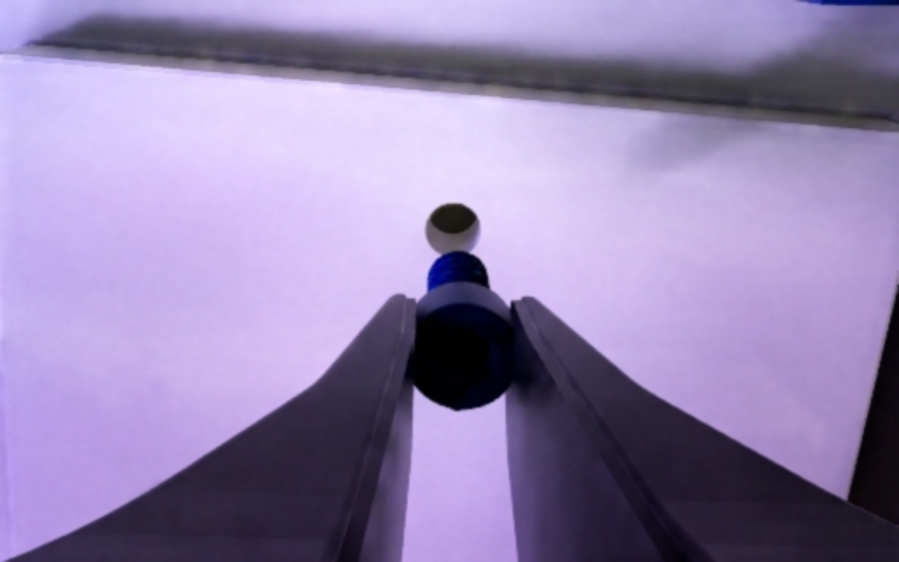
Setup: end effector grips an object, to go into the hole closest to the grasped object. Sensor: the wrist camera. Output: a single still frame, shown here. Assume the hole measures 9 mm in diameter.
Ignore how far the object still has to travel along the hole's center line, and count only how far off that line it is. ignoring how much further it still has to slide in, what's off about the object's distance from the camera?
it's too close
